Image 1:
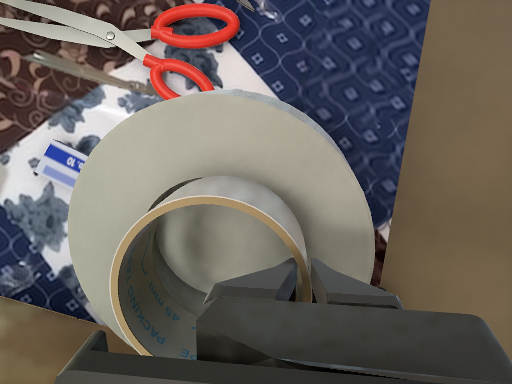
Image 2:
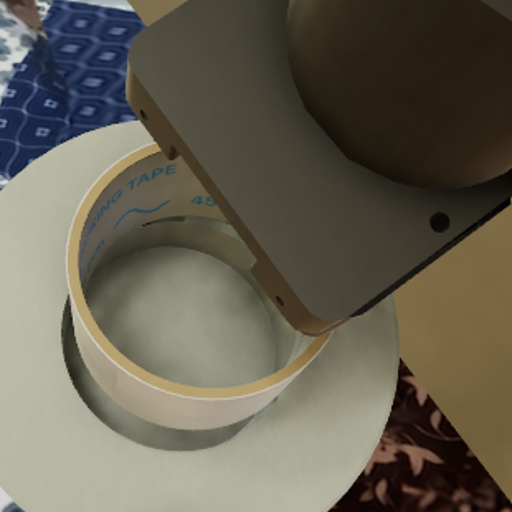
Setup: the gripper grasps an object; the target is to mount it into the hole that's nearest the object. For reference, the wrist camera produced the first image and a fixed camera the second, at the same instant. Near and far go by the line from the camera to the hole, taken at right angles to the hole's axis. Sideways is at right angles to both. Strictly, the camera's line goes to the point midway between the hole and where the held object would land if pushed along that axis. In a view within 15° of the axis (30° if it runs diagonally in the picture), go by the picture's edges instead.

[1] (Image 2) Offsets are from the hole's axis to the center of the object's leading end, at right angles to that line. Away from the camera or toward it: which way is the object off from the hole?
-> away

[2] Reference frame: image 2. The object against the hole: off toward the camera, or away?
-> away

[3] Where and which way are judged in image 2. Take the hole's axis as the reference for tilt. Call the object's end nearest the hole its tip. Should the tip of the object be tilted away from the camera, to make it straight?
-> Yes

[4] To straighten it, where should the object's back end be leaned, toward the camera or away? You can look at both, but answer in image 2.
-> It should be leaned toward the camera.

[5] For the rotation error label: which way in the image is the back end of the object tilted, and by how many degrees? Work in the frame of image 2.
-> Left, 3.7°

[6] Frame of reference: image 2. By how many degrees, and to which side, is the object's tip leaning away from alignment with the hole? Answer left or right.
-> 3.7 degrees, right
